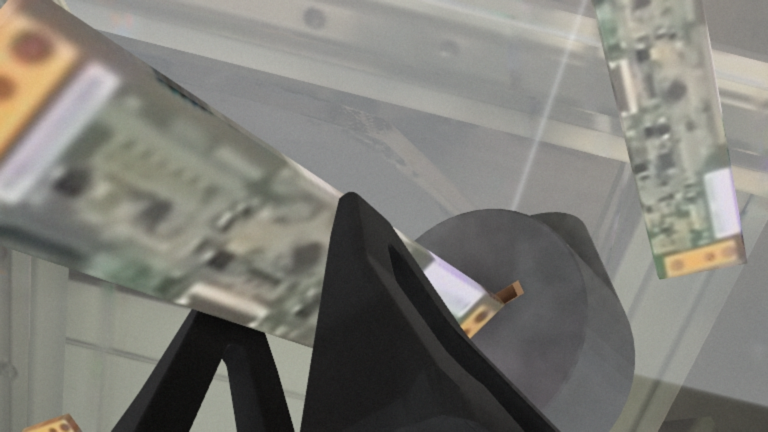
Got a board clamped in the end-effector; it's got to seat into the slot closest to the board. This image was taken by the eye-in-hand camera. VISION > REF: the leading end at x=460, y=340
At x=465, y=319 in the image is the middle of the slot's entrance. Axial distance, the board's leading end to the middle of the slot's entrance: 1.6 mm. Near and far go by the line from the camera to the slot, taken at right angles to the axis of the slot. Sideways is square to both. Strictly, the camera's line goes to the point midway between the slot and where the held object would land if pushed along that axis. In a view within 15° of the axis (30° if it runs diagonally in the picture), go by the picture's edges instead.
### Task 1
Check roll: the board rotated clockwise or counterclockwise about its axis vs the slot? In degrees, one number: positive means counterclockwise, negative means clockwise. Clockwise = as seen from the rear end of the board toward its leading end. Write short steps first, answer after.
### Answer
Across its leading end, its midline runs from x=420, y=380 to x=501, y=300
Matched to the slot, that would run from x=413, y=368 to x=509, y=312
So it's rolled about 15° counterclockwise
=> +15

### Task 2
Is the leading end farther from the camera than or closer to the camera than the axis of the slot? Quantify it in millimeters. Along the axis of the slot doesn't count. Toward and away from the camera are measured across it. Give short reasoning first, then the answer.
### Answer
Leading end at x=460, y=340, slot at x=465, y=319
Gap along the axis ≈ 1.6 mm
Pushed straight in, it lands at x=462, y=342
Its miss has a component of 9.5 px closer to the camera
Scale that way ≈ 2.67 px/mm
Offset = 9.5 / 2.67 = 3.6 mm
=> closer, 3.6 mm

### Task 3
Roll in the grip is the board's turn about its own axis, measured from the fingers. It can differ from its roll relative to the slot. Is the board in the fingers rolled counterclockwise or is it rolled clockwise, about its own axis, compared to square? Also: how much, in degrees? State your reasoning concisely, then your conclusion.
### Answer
Across its leading end, its midline runs from x=420, y=380 to x=501, y=300
Square in the fingers, that would run from x=413, y=367 to x=509, y=313
So it's rolled about 16° counterclockwise
=> counterclockwise, 16°

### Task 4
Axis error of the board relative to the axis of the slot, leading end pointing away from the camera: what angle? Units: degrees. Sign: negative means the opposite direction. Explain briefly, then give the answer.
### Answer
If it were straight, the board would be seen about 34° from end-on
It's seen about 30° from end-on
Its rear end leans 34 - 30 = 4° closer to the camera, so its leading end points farther from the camera
=> +4

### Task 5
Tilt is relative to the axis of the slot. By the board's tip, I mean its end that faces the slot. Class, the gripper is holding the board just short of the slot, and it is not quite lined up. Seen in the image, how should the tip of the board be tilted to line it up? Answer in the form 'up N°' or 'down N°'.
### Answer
down 3°

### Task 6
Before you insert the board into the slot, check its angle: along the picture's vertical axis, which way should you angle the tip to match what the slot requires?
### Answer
Down

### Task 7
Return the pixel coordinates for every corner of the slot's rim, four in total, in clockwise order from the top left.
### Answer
x=416, y=342, x=512, y=284, x=517, y=295, x=420, y=353

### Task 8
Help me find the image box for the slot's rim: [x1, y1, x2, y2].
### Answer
[416, 284, 517, 353]

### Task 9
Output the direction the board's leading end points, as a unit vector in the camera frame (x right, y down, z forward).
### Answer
[0.54, 0.36, 0.76]

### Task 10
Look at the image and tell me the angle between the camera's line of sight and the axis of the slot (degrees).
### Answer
34°

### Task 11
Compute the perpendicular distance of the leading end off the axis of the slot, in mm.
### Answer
7.5 mm
